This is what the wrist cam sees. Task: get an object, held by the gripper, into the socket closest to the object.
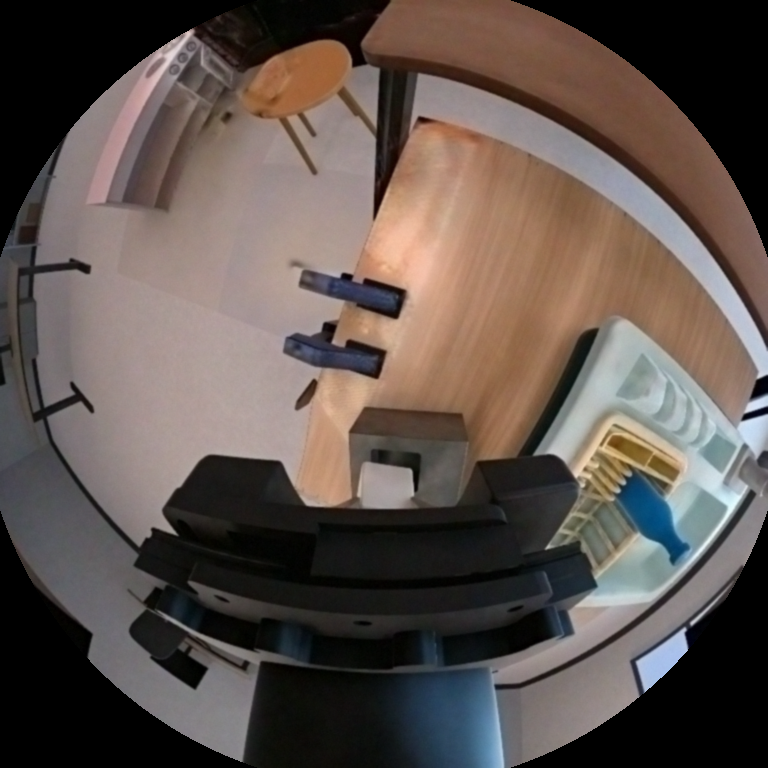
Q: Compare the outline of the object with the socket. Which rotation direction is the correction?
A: Counterclockwise
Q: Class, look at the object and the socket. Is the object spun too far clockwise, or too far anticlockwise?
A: clockwise
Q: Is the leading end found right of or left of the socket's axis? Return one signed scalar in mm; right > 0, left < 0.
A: -5.2
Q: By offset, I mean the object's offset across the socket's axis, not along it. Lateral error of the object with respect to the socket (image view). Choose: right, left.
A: Left
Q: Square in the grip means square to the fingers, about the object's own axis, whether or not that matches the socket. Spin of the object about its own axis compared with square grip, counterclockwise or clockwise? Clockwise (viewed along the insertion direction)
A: clockwise
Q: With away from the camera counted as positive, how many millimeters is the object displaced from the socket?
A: 4.0 mm
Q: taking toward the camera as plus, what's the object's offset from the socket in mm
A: -4.0 mm
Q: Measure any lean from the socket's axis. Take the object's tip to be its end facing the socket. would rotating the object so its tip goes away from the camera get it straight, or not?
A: no
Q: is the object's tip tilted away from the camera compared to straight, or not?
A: yes
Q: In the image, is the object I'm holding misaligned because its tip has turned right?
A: No
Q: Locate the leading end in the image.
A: [383, 486]
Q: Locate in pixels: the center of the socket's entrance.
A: [394, 471]
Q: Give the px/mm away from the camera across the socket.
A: 1.1
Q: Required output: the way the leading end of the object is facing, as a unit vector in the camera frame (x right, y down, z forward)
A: [0.00, -0.08, 1.00]
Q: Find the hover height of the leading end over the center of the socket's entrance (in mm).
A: 16.4 mm
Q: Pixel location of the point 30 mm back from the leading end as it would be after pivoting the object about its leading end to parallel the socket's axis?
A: [375, 514]
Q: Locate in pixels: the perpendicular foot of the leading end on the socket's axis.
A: [391, 484]
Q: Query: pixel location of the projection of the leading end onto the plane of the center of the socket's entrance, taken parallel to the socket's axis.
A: [387, 474]
